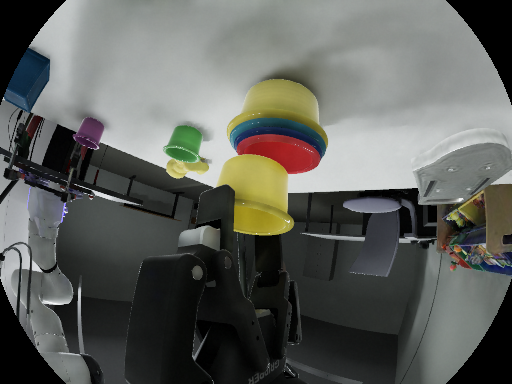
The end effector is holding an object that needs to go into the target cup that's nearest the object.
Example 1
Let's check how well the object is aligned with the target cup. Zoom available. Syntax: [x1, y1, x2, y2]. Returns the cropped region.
[170, 120, 350, 300]
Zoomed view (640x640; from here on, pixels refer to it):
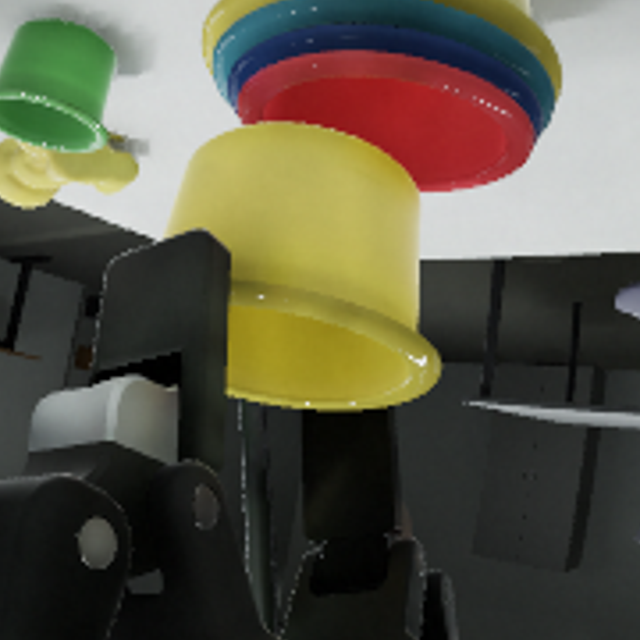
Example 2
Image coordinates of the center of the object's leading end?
[303, 190]
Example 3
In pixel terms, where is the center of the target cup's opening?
[383, 141]
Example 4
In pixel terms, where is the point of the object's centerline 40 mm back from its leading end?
[272, 360]
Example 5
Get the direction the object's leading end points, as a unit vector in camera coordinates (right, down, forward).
[0.15, -0.87, 0.46]
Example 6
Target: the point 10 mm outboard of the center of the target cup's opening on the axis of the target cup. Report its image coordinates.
[378, 181]
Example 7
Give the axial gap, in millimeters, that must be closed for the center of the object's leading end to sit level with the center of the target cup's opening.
15 mm
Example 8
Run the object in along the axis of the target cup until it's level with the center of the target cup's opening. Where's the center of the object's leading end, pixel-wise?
[314, 129]
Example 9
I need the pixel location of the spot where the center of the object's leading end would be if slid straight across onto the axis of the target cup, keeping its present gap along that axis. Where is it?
[375, 203]
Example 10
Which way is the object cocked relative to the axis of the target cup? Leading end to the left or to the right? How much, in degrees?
0°
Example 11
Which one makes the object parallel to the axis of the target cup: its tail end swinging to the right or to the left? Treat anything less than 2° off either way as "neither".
neither
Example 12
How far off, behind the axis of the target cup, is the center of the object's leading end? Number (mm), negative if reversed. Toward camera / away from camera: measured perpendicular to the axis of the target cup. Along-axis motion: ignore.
-1
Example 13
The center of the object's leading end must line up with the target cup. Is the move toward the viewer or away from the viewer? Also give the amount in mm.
Away, 1 mm
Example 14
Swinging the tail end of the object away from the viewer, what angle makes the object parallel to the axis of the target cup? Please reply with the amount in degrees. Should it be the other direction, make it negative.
14
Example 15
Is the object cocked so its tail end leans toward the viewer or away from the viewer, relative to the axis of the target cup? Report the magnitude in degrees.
Toward, 14°
